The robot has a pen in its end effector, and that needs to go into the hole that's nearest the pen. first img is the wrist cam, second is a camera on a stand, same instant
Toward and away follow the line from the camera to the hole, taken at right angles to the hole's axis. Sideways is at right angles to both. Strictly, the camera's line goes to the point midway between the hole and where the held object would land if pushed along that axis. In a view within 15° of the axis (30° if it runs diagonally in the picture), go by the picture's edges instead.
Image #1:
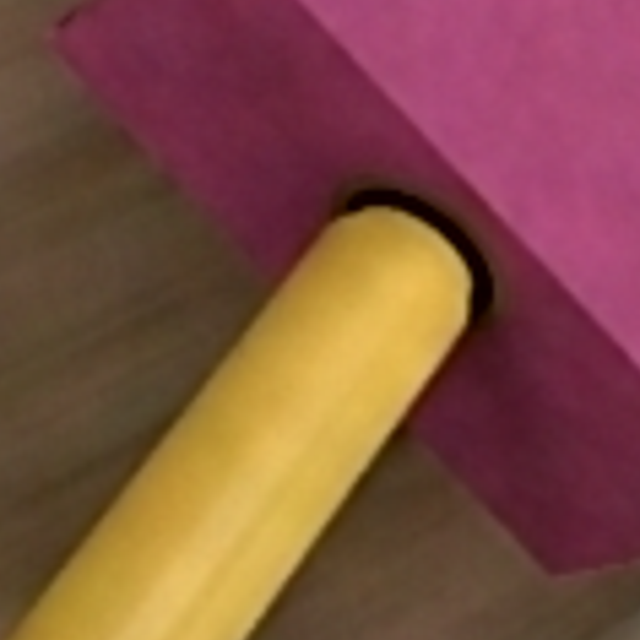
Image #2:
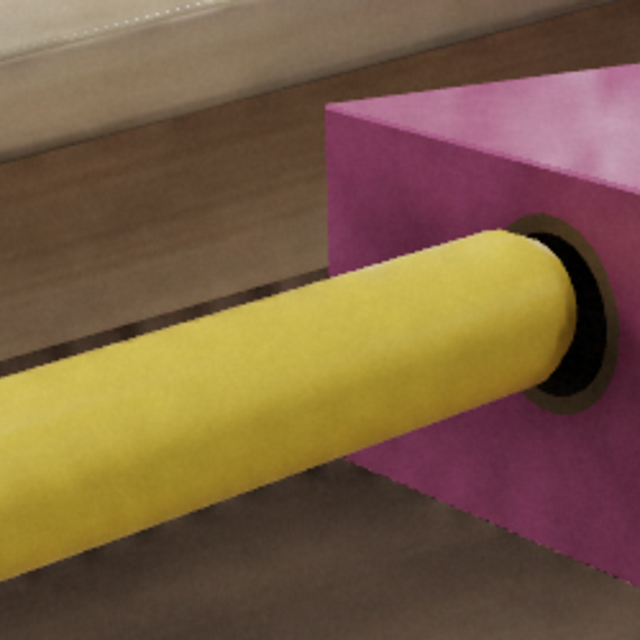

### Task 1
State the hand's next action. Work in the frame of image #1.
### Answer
Swing the pen's rear end 5 deg closer to the camera, pivoting on its leading end. Shift the pen 1.8 mm farther from the camera. Then push it straight in.
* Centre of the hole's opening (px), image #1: [418, 254]
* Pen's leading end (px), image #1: [413, 252]
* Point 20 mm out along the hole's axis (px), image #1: [294, 415]
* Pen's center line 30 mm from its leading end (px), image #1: [218, 521]
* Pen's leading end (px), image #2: [534, 299]
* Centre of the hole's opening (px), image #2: [550, 315]
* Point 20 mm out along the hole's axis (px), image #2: [374, 353]
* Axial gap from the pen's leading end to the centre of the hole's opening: 1.2 mm
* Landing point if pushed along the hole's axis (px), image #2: [544, 297]
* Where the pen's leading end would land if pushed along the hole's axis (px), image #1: [421, 243]

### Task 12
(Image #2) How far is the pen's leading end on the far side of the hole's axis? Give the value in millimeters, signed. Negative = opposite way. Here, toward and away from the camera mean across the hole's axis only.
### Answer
0.3
